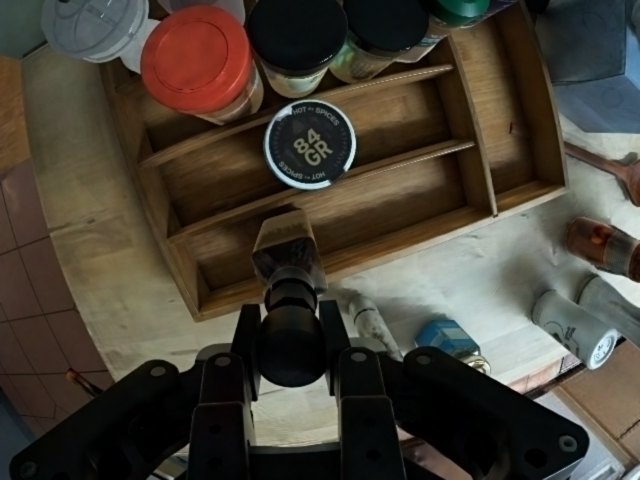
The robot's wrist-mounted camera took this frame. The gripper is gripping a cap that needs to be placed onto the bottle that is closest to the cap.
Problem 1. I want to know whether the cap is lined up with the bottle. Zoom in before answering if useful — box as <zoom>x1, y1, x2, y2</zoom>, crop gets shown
<zoom>230, 230, 350, 350</zoom>
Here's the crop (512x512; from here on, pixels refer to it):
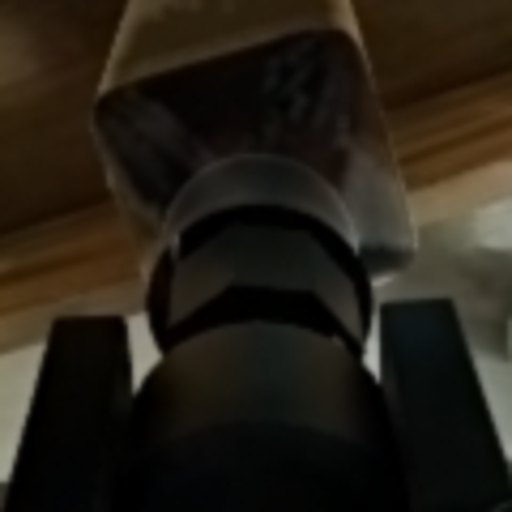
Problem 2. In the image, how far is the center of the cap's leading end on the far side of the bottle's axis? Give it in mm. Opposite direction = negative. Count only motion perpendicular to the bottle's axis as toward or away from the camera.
1.6
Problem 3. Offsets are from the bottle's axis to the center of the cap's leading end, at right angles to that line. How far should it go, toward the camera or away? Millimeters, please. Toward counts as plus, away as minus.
+1.6 mm
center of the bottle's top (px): (261, 375)
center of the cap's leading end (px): (261, 438)
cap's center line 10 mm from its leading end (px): (262, 496)
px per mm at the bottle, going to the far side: 8.4
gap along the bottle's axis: 9.7 mm
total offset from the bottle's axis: 1.6 mm
